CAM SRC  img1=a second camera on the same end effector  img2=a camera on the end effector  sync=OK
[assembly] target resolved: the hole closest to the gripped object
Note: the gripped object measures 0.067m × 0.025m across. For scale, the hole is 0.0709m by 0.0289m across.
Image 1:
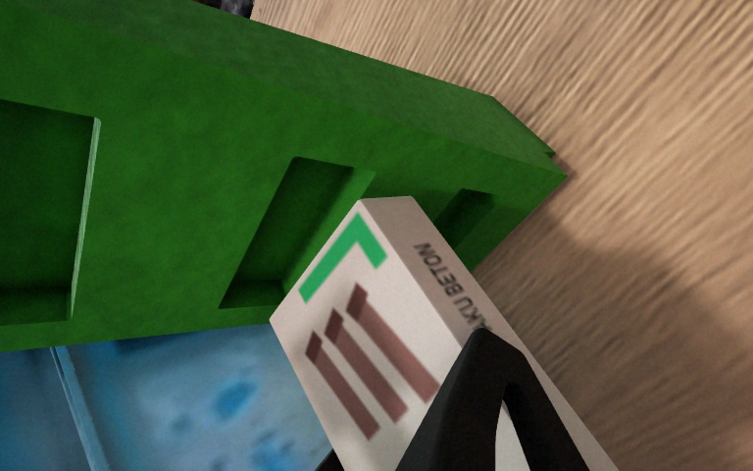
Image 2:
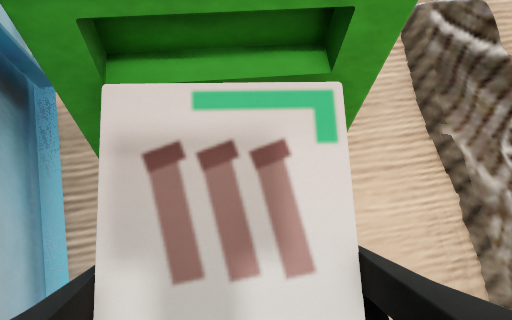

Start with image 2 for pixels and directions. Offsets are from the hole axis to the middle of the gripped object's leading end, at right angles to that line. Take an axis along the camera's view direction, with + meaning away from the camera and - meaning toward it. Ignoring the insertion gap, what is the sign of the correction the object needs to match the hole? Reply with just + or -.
-
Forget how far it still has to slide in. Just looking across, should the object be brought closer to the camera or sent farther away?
closer
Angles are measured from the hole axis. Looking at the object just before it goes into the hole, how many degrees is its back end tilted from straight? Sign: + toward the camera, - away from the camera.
-11°
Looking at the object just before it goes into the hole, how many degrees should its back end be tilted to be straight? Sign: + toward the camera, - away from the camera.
+11°
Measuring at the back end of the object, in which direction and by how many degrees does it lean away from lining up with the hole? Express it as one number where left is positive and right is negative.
+4°
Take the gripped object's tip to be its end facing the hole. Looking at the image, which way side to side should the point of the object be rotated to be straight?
Left
